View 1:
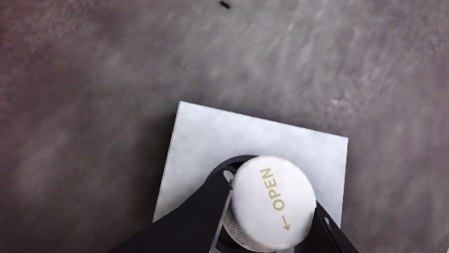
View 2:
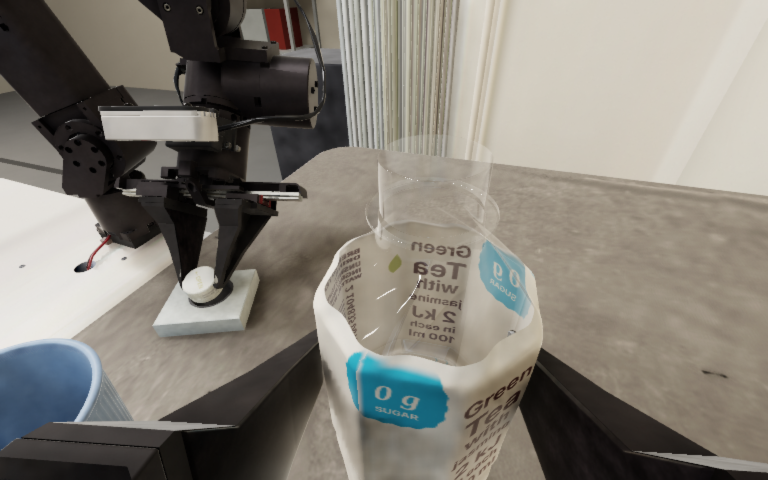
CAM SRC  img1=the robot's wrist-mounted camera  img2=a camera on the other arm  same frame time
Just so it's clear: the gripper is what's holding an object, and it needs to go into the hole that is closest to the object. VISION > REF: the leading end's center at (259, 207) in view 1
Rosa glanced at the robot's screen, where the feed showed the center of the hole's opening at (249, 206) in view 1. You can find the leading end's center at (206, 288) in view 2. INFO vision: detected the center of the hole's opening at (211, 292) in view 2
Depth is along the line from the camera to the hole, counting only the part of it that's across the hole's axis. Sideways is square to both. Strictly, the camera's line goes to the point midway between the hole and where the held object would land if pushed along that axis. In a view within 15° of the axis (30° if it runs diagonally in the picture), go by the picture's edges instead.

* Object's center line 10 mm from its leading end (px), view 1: (269, 202)
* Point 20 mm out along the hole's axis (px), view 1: (264, 210)
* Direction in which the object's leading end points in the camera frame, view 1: [-0.23, 0.41, 0.88]
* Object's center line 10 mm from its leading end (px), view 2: (201, 282)
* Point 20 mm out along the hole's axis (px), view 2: (203, 275)
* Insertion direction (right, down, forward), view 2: [0.03, 0.81, 0.59]
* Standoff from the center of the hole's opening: 5.1 mm
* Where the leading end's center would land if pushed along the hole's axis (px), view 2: (208, 292)
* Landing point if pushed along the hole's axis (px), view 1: (255, 206)
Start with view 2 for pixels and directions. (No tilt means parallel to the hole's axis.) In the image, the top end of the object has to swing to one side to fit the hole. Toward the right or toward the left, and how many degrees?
Toward the right, 9°
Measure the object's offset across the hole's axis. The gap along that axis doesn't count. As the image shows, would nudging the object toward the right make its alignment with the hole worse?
No
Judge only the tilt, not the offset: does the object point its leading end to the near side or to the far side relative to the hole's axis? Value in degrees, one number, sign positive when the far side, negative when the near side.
+11
